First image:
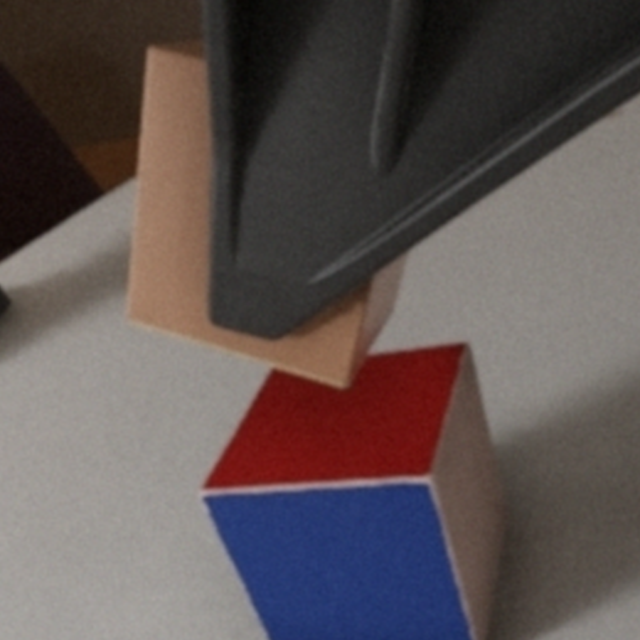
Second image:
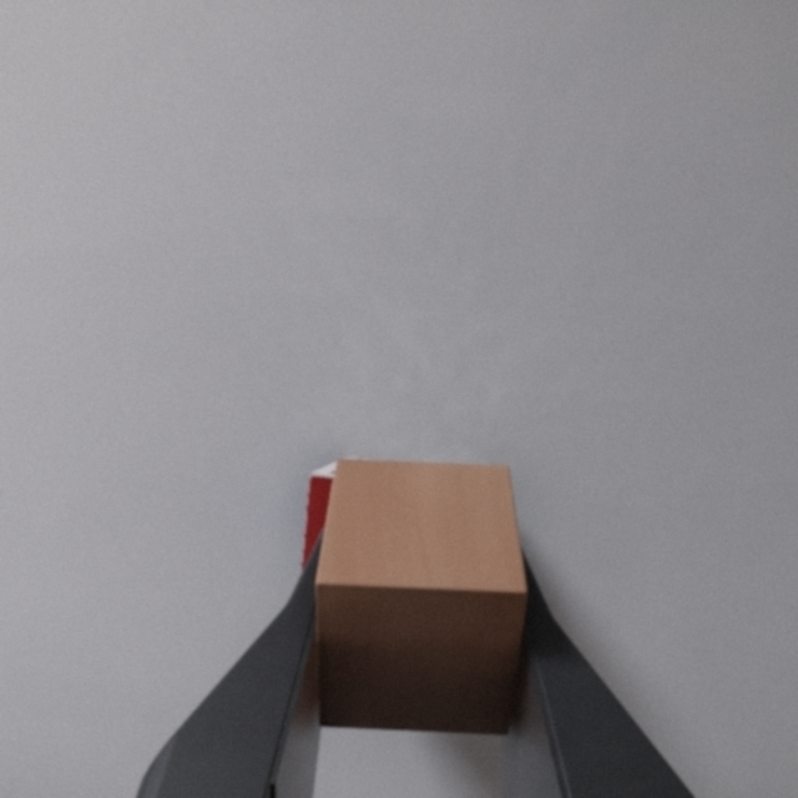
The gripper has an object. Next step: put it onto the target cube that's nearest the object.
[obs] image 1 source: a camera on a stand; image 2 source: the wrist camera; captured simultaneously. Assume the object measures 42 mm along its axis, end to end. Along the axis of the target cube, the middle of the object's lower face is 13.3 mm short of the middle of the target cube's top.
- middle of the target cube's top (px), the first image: [338, 412]
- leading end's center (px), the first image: [271, 321]
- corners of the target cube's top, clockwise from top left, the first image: [269, 365], [471, 338], [433, 478], [194, 493]
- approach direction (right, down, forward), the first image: [0.31, 0.78, 0.55]
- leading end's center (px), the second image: [419, 529]
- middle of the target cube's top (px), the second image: [377, 560]
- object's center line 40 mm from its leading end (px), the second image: [417, 656]
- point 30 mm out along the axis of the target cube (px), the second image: [347, 591]
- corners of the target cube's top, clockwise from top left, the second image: [307, 472], [464, 491], [448, 651], [294, 626]
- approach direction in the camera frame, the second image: [0.19, -0.04, 0.98]
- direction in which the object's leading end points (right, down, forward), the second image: [0.03, -0.49, 0.87]
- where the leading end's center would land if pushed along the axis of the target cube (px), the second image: [428, 518]
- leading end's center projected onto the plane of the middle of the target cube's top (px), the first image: [293, 383]

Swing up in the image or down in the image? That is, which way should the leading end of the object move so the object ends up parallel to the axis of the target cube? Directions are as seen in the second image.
down

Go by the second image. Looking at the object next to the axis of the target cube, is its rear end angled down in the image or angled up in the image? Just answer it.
down

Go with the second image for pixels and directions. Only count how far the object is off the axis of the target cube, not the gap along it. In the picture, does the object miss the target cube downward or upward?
It misses upward in the picture.

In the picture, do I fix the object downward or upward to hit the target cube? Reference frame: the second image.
Fix it downward in the picture.

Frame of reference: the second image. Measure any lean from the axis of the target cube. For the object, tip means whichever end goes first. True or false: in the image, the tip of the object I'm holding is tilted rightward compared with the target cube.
False

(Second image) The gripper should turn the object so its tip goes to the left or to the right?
So the tip goes to the right.

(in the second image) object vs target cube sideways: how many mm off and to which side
13.1 mm, right

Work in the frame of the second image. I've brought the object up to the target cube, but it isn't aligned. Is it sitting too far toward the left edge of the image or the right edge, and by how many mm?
The right edge, 13.1 mm

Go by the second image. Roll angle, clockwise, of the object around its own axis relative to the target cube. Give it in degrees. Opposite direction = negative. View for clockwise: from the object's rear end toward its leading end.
-1
